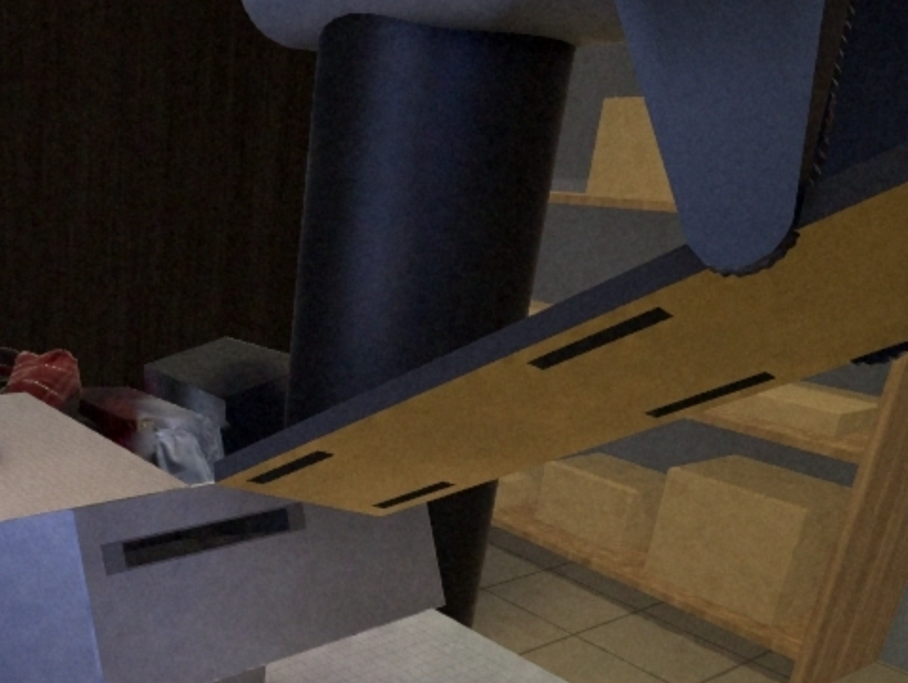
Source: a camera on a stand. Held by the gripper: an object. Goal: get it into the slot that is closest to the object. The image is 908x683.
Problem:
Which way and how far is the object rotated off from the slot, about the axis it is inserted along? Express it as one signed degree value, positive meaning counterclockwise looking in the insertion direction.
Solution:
-16°
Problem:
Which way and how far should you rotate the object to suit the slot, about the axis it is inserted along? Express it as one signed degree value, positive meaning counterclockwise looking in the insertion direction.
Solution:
+16°
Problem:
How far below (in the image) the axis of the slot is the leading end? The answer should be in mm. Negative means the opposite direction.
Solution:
-5.4
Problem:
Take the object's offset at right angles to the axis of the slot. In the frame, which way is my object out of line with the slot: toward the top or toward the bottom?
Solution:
top
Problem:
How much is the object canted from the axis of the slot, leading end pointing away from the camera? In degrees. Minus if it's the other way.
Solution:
-9
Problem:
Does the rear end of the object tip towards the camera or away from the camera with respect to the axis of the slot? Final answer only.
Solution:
away
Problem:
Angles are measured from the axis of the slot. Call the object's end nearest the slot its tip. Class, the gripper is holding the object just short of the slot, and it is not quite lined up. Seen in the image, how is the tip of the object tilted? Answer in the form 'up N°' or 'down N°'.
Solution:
down 10°
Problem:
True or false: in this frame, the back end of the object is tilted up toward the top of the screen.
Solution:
True
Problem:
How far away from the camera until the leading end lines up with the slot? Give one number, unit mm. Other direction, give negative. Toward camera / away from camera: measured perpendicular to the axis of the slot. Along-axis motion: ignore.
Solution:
+6.6
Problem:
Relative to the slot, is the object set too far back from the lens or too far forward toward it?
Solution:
Too far forward toward the lens, 6.6 mm.
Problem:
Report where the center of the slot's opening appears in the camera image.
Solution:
(211, 536)
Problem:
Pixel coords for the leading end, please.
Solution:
(302, 492)
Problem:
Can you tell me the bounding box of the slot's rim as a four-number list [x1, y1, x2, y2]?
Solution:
[122, 507, 290, 568]
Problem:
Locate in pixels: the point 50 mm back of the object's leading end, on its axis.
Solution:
(642, 362)
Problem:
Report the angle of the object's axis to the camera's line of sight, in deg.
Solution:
50°
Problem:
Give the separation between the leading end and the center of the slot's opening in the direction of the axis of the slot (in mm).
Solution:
34.9 mm
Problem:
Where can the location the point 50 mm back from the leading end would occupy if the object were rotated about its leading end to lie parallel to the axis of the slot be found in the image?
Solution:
(623, 446)
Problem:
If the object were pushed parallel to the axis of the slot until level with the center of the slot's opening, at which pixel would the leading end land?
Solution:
(177, 510)
